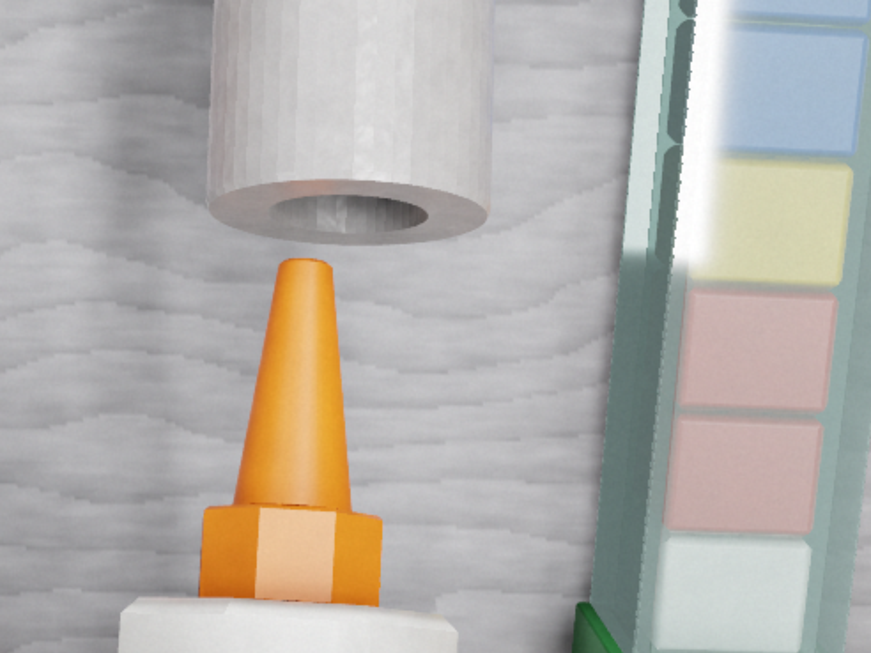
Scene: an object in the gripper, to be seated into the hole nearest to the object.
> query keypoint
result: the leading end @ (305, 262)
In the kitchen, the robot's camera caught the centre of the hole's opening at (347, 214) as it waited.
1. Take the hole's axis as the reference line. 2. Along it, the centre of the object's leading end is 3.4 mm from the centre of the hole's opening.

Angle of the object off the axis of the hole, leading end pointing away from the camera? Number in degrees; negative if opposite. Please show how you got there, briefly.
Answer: Leading end at (305, 262)
20 mm back along its center line: (291, 527)
If it were straight, that would be at (296, 528)
The difference has a component of 0.2 px closer to the camera
At about 1.09 px/mm, that's 0.2 / 1.09 = 0.2 mm
Its tail end leans asin(0.2 / 20) = 1° that way, so its leading end points farther from the camera
Answer: 1
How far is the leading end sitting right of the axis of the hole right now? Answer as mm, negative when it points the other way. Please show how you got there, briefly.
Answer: Leading end at (305, 262), hole at (347, 214)
Gap along the axis ≈ 3.4 mm
Pushed straight in, it lands at (307, 218)
Its miss has a component of 40.6 px left
Scale that way ≈ 13.34 px/mm
Offset = 40.6 / 13.34 = 3.0 mm
Answer: -3.0
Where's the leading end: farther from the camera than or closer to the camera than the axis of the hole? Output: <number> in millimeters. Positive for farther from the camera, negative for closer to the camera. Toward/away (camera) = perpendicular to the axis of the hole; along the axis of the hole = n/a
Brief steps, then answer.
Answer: Leading end at (305, 262), hole at (347, 214)
Gap along the axis ≈ 3.4 mm
Pushed straight in, it lands at (307, 218)
Its miss has a component of 4.7 px farther from the camera
Scale that way ≈ 3.14 px/mm
Offset = 4.7 / 3.14 = 1.5 mm
Answer: 1.5
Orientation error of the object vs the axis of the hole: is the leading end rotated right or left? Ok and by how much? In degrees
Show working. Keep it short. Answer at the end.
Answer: Leading end at (305, 262)
20 mm back along its center line: (291, 527)
If it were straight, that would be at (296, 528)
The difference has a component of 5.7 px left
At about 13.53 px/mm, that's 5.7 / 13.53 = 0.4 mm
Its tail end leans asin(0.4 / 20) = 1° that way, so its leading end points right
Answer: 1° right
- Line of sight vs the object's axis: 77°
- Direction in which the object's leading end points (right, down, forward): [0.05, -0.99, 0.13]
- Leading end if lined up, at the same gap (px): (346, 260)
